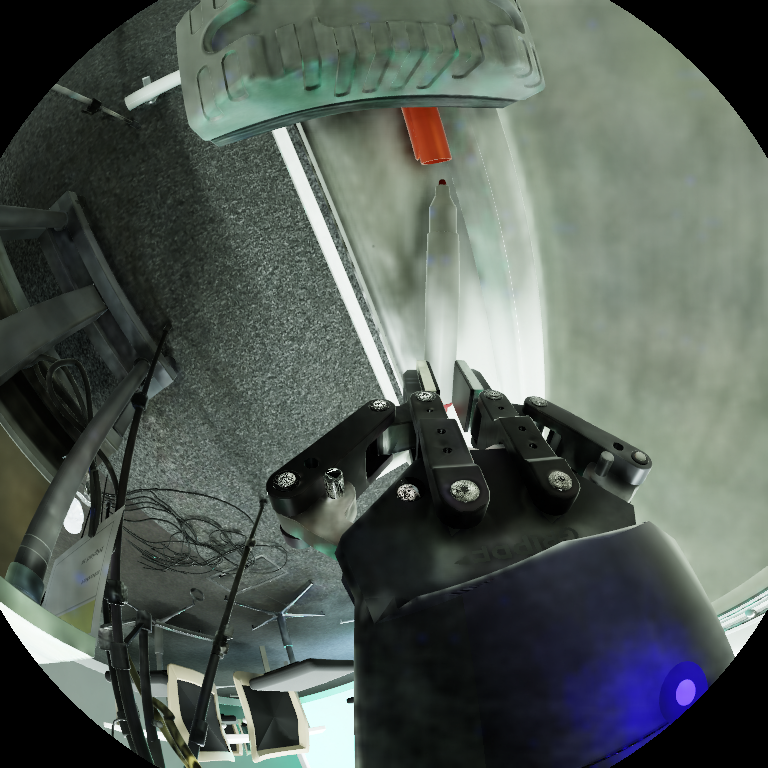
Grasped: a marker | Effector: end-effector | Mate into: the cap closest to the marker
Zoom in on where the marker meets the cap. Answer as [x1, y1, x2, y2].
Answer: [390, 130, 490, 230]
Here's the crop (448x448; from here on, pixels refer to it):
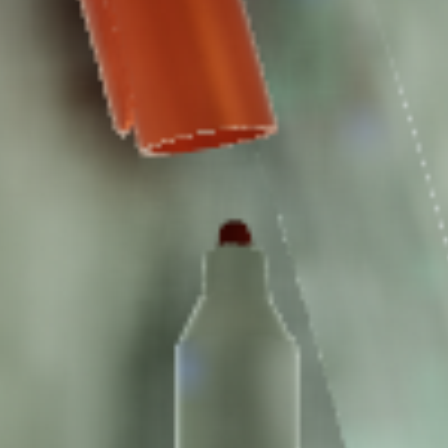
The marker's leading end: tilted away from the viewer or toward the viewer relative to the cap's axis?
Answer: Away
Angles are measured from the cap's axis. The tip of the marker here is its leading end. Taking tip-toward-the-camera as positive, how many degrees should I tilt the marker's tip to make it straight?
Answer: 16.2 degrees
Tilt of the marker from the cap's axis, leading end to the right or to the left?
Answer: Right
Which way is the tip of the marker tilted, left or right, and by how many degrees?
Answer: Right, 10.4 degrees
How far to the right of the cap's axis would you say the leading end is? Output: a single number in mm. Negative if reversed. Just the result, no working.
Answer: 1
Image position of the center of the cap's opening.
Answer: (209, 140)
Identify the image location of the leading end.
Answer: (234, 222)
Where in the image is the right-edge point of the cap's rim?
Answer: (270, 130)
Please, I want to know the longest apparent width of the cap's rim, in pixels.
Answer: 122 px
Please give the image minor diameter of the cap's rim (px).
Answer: 16 px
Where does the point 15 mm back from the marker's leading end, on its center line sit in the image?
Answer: (236, 341)
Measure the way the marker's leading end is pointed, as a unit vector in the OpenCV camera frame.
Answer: [0.00, -0.95, -0.31]
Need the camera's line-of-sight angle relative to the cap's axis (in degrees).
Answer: 82.2°
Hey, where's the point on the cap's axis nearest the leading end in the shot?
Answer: (229, 222)
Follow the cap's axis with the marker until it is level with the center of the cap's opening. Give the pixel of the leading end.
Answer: (214, 139)
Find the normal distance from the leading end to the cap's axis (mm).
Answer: 1 mm
